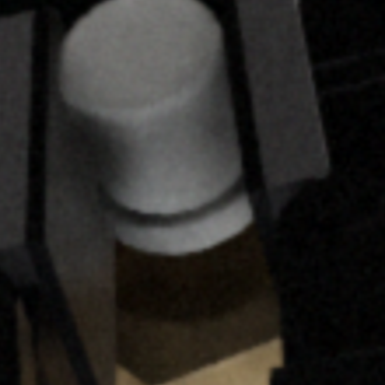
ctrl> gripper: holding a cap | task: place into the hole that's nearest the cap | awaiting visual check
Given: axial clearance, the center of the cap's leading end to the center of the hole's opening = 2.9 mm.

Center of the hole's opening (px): [193, 222]
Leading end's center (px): [184, 175]
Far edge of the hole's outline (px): [159, 138]
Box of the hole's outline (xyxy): [80, 128, 308, 322]
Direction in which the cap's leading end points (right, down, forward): [0.24, 0.60, 0.77]
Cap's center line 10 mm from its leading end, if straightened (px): [159, 113]
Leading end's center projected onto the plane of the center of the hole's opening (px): [191, 193]

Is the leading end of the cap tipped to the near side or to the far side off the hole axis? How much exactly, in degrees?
0.7 degrees to the near side

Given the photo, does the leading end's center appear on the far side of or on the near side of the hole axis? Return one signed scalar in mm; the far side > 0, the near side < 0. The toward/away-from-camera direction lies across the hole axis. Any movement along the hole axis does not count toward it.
3.3
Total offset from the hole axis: 3.5 mm
